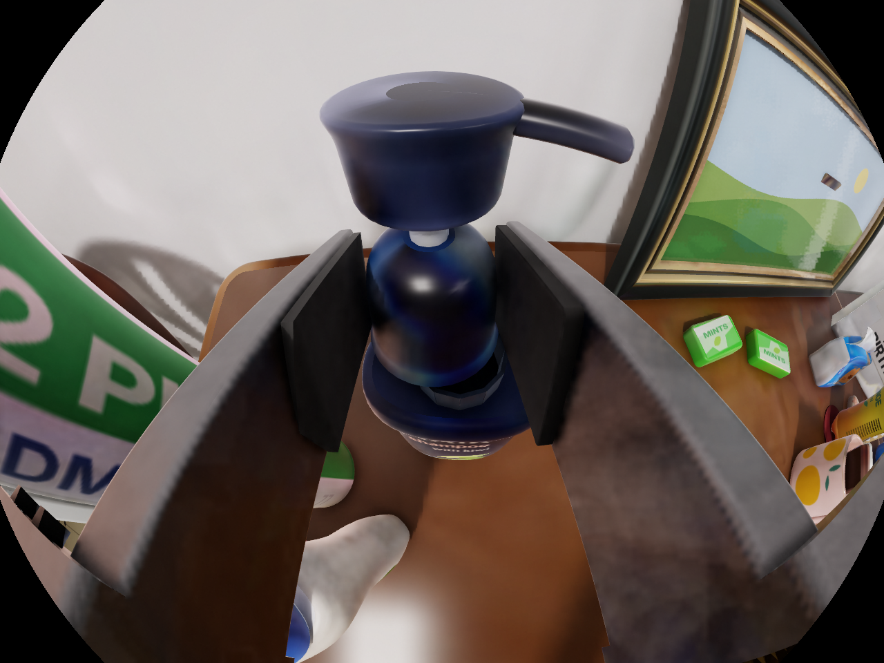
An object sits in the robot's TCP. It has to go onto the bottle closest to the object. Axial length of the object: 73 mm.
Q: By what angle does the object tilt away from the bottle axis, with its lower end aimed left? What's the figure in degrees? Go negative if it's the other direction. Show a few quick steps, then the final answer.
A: Lower end at (434, 326)
50 mm back along its center line: (427, 195)
If it were straight, that would be at (420, 210)
The difference has a component of 7.1 px right
At about 5.01 px/mm, that's 7.1 / 5.01 = 1.4 mm
Its top leans asin(1.4 / 50) = 2° that way, so its lower end points left
Final answer: 2

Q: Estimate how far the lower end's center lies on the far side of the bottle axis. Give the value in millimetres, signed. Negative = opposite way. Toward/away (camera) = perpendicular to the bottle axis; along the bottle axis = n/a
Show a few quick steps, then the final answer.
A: Lower end at (434, 326), bottle at (459, 349)
Gap along the axis ≈ 2.9 mm
Pushed straight on, it lands at (434, 330)
Its miss has a component of 20.3 px to the far side
Scale that way ≈ 2.79 px/mm
Offset = 20.3 / 2.79 = 7.3 mm
Final answer: 7.3

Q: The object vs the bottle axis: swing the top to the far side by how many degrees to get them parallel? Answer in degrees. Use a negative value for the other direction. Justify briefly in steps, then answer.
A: Lower end at (434, 326)
50 mm back along its center line: (427, 195)
If it were straight, that would be at (420, 210)
The difference has a component of 15.2 px to the far side
At about 3.22 px/mm, that's 15.2 / 3.22 = 4.7 mm
Its top leans asin(4.7 / 50) = 5° that way, so its lower end points to the near side
Final answer: -5

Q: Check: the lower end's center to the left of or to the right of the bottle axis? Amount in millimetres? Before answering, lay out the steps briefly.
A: Lower end at (434, 326), bottle at (459, 349)
Gap along the axis ≈ 2.9 mm
Pushed straight on, it lands at (434, 330)
Its miss has a component of 24.2 px left
Scale that way ≈ 3.07 px/mm
Offset = 24.2 / 3.07 = 7.9 mm
Final answer: left, 7.9 mm

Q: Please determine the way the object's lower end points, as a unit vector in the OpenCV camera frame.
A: [0.01, 0.52, 0.85]

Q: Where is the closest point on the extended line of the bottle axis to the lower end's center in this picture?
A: (459, 346)
